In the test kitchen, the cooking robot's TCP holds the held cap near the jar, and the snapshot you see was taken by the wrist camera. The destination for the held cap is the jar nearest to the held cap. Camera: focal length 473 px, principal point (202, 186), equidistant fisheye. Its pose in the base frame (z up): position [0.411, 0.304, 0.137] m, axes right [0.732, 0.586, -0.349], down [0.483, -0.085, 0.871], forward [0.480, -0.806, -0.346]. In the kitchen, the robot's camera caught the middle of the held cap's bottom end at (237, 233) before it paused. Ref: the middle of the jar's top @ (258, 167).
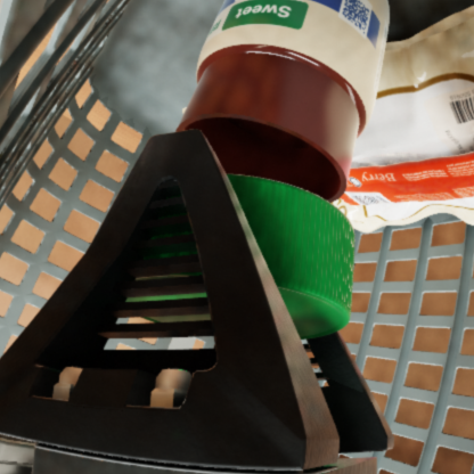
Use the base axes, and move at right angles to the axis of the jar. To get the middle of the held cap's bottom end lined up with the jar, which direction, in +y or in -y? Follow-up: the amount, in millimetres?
-y, 6.9 mm
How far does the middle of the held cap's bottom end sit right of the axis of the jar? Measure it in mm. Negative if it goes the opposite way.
0.8
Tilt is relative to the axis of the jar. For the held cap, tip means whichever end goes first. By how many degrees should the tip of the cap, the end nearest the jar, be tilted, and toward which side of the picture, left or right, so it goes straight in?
12° to the right
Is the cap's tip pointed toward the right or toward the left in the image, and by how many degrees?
Toward the left, 12°
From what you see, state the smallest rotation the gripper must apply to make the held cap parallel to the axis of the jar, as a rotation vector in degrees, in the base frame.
[13, -5, 0]
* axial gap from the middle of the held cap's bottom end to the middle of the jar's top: 26.1 mm
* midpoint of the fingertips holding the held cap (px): (242, 199)
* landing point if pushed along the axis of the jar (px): (264, 157)
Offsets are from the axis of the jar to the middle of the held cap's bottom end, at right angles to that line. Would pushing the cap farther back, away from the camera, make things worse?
No
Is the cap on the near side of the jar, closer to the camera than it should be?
Yes
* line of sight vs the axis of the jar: 65°
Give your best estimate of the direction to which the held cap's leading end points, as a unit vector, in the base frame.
[-0.08, -0.23, -0.97]
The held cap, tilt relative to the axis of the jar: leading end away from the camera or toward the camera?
away
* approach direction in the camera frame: [0.35, -0.87, 0.35]
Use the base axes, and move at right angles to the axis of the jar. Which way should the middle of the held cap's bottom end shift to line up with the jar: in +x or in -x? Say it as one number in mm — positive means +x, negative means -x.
4.2
